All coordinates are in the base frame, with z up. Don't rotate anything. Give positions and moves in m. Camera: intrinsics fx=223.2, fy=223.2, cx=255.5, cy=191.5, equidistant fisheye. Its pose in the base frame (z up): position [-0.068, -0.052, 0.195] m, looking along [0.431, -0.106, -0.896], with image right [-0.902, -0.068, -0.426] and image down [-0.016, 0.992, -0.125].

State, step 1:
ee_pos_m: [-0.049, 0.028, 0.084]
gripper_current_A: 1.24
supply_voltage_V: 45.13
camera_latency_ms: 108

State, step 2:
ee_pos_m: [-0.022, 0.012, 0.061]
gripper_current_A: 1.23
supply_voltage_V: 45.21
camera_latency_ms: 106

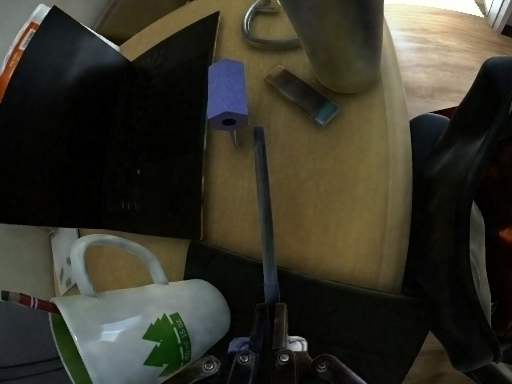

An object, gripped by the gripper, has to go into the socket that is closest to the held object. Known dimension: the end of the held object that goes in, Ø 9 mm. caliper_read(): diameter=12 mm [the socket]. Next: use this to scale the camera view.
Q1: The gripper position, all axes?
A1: [-0.022, 0.012, 0.061]
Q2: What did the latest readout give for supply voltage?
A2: 45.21 V
